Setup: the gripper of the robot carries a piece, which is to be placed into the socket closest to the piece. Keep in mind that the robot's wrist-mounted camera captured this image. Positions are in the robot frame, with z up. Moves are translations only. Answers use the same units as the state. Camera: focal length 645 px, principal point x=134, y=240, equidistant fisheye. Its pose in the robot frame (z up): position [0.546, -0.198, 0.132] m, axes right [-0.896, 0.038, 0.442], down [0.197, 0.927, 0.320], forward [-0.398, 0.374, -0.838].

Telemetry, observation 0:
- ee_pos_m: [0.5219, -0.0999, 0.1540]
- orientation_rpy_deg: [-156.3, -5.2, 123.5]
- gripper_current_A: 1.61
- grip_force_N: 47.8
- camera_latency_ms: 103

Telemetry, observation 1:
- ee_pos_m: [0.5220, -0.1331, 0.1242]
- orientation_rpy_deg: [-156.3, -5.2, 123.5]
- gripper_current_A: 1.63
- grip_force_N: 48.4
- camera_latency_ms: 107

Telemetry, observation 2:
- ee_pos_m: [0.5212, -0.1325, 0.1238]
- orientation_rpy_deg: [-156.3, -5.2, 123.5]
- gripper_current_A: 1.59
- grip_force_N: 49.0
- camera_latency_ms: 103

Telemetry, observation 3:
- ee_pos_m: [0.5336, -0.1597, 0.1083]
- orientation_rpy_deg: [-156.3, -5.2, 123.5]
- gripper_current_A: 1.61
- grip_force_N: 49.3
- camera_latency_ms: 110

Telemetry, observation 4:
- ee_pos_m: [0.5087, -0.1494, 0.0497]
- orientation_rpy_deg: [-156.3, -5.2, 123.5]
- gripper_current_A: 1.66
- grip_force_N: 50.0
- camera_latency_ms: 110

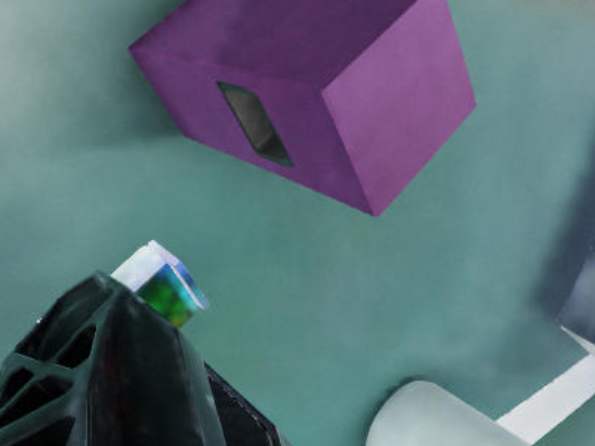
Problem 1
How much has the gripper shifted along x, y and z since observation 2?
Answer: [-0.0125, -0.0169, -0.0741]
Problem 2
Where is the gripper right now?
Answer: [0.5087, -0.1494, 0.0497]
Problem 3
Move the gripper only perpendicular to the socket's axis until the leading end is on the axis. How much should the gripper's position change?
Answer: [0.0052, -0.0079, -0.0019]
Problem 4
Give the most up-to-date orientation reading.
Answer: [-156.3, -5.2, 123.5]
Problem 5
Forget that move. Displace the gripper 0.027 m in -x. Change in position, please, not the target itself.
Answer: [-0.0270, 0.0000, 0.0000]
